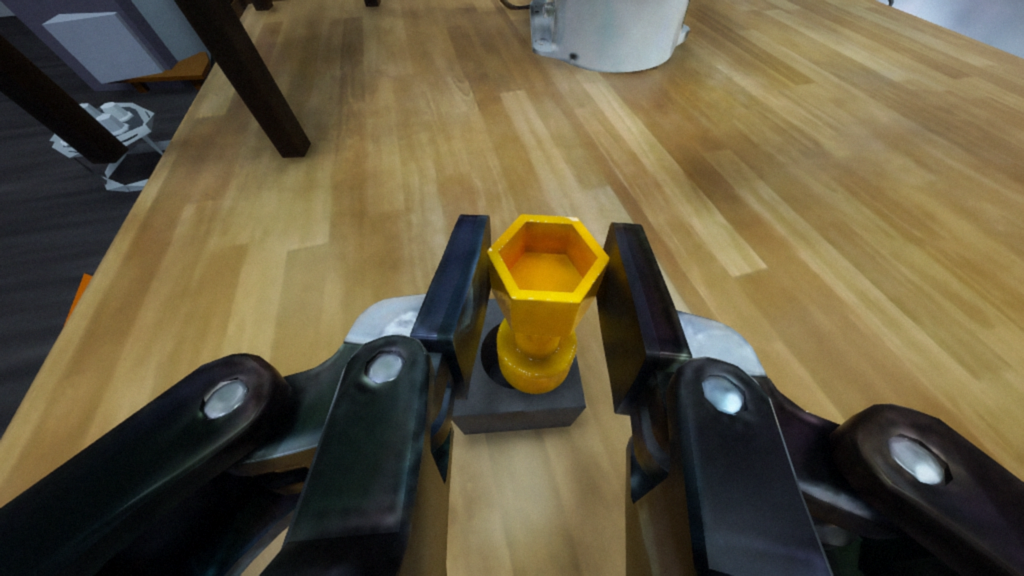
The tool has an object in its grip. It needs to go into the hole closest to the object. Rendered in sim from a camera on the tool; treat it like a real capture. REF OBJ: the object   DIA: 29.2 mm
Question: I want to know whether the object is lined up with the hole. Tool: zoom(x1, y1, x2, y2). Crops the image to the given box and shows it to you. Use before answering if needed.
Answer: zoom(360, 230, 630, 500)
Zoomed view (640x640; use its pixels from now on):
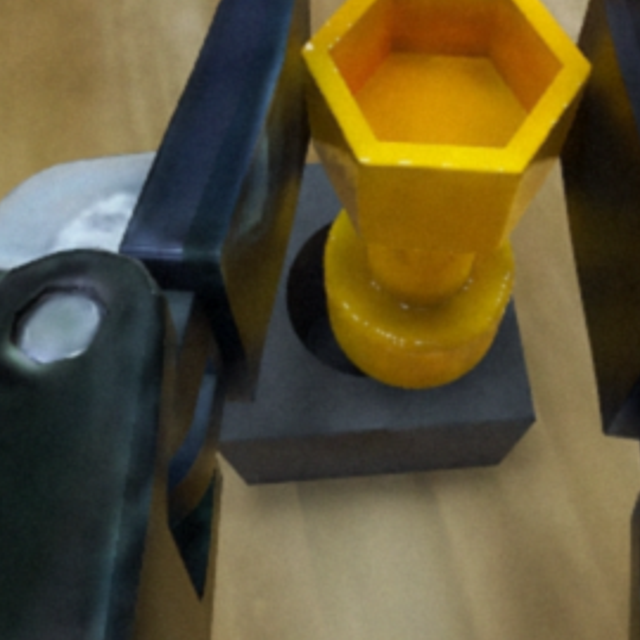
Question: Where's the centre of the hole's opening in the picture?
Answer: (372, 289)
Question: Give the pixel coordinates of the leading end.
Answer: (413, 304)
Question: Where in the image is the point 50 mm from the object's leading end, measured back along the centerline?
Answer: (433, 149)
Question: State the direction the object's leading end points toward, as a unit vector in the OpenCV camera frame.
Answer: [0.01, 0.55, 0.84]
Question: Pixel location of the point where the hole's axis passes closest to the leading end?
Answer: (372, 289)
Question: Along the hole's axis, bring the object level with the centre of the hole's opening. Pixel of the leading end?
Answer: (412, 304)
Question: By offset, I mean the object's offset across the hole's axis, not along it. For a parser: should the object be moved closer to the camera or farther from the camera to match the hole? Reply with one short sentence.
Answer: It should be moved farther from the camera.
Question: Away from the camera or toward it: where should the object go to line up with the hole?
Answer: Away from it
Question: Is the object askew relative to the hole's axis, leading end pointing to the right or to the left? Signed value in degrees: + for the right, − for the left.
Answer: 0
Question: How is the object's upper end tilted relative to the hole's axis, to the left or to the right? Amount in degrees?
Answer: 0°
